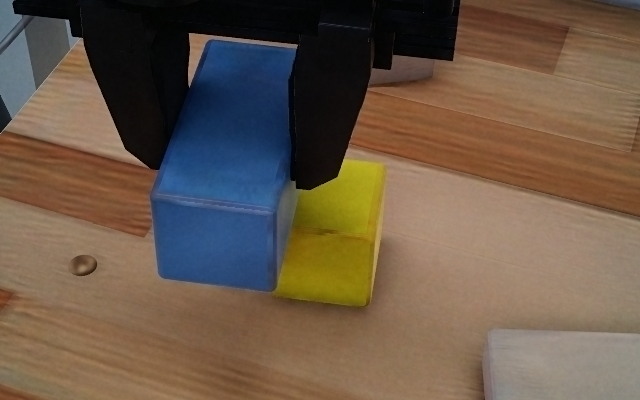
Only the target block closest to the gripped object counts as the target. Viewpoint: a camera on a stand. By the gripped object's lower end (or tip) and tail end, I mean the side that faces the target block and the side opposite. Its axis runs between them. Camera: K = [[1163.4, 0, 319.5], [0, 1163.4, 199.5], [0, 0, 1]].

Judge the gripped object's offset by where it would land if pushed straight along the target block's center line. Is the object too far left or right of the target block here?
left
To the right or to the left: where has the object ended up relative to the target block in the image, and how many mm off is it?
To the left, 23 mm
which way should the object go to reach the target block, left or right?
right
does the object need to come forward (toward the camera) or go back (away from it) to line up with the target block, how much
back, 15 mm
